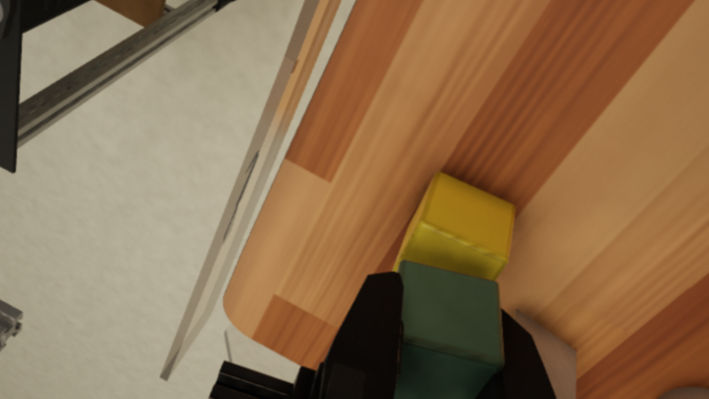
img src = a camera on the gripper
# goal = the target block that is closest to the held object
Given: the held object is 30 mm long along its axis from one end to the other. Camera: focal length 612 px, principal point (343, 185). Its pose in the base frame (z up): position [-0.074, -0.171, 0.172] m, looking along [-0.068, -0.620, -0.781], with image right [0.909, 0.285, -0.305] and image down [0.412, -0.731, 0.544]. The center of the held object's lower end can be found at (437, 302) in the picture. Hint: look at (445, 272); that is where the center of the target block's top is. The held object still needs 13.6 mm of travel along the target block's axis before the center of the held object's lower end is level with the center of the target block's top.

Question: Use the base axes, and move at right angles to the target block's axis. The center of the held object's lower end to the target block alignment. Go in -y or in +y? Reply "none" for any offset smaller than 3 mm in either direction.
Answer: none
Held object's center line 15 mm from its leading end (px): (435, 342)
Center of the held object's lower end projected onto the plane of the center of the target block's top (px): (446, 272)
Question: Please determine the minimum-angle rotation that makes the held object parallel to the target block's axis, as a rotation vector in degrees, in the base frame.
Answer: [3, -8, 0]
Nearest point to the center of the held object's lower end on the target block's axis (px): (437, 303)
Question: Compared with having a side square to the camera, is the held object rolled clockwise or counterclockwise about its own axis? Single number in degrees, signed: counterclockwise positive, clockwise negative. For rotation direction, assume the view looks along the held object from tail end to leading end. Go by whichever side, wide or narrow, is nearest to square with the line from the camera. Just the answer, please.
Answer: -12
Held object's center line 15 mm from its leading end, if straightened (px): (427, 341)
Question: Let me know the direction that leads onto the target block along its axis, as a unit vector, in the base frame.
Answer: [0.00, 0.00, -1.00]
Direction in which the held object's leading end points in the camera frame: [0.17, -0.56, 0.81]
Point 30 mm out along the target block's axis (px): (425, 345)
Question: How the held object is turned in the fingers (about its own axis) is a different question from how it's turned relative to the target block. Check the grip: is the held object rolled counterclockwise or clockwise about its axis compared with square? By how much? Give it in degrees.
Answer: 8 degrees counterclockwise
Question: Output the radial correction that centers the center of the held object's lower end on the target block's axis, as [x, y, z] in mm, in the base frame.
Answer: [-0.1, -0.3, 0.0]
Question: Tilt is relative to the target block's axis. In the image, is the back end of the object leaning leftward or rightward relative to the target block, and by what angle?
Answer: Rightward, 8°
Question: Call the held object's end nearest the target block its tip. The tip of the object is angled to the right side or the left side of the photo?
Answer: It is angled to the left side.
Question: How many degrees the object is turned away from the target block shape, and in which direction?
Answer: 8° counterclockwise
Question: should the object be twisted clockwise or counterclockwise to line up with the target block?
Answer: clockwise
